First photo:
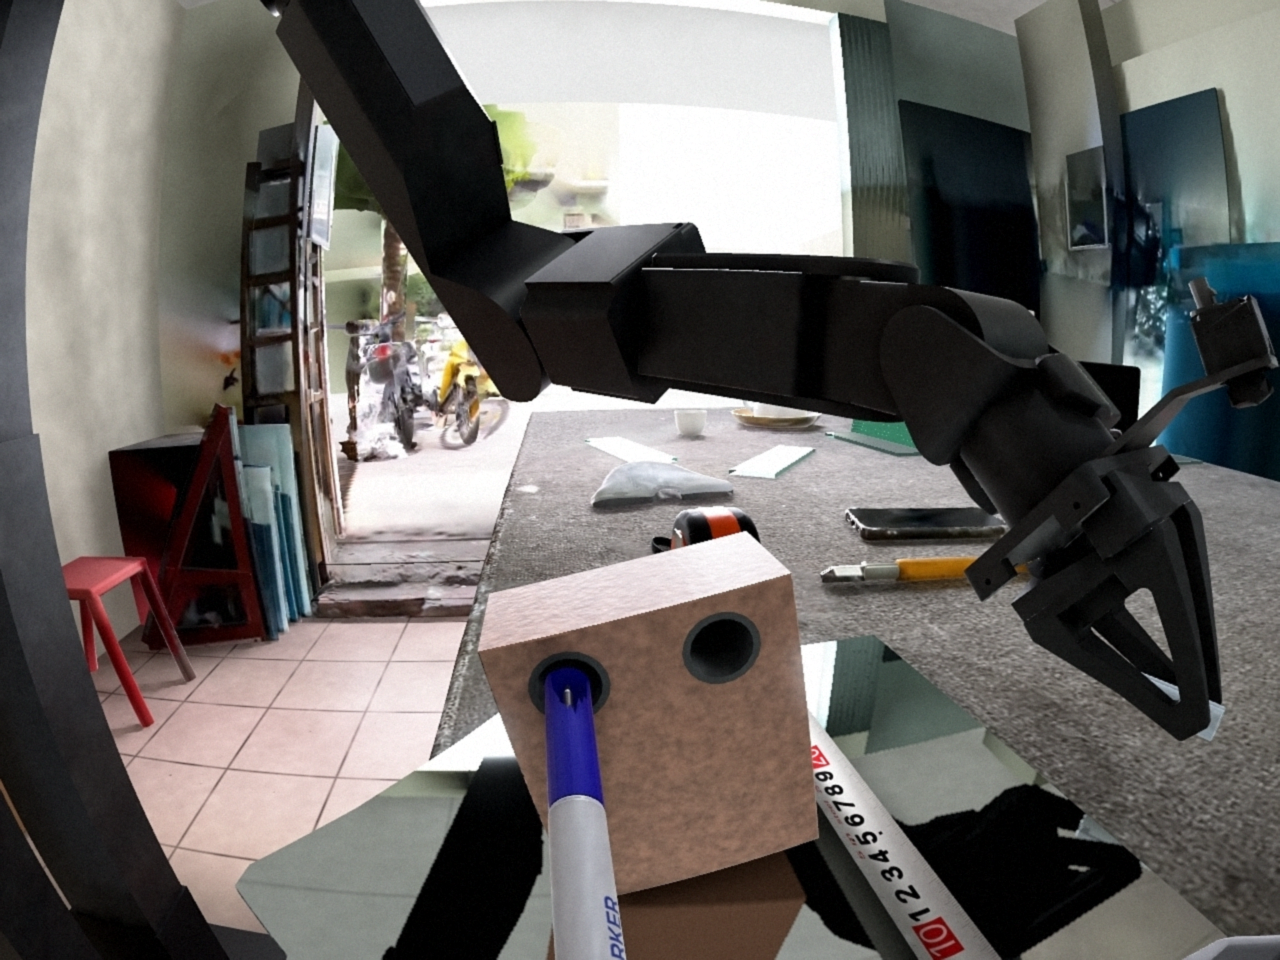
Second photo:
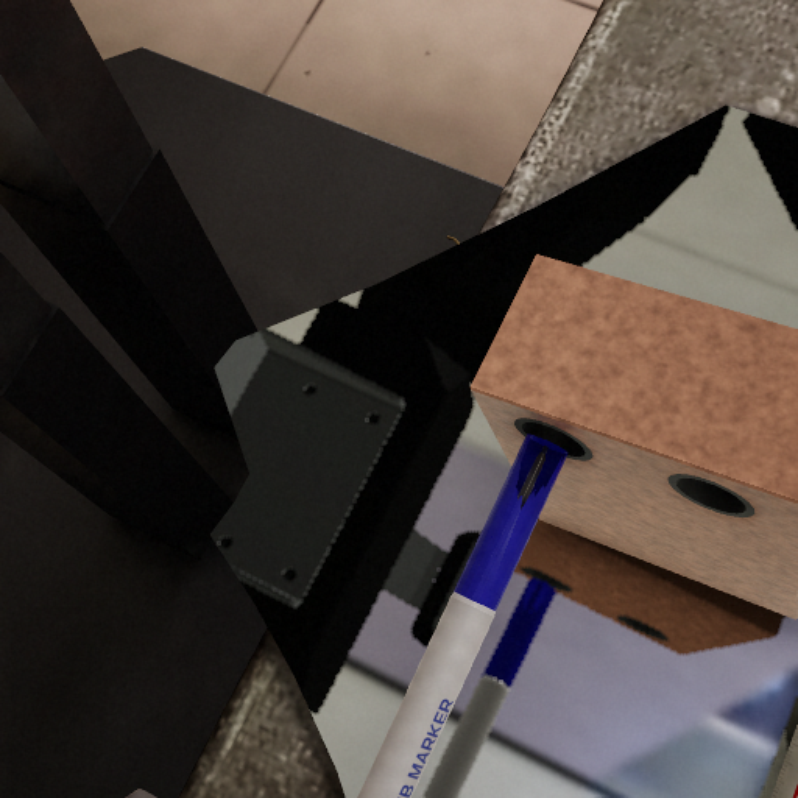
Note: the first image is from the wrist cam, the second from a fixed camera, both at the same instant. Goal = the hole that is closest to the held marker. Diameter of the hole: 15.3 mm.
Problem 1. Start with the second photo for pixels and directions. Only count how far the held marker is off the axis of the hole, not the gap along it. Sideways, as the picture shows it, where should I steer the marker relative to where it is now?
Further right
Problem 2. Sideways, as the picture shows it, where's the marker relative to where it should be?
Too far left
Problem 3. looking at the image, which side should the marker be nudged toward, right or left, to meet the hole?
right
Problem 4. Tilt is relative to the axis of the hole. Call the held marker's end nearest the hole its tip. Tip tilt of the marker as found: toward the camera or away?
As found, the tip is tilted 8° toward the camera.
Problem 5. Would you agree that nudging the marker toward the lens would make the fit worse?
Yes
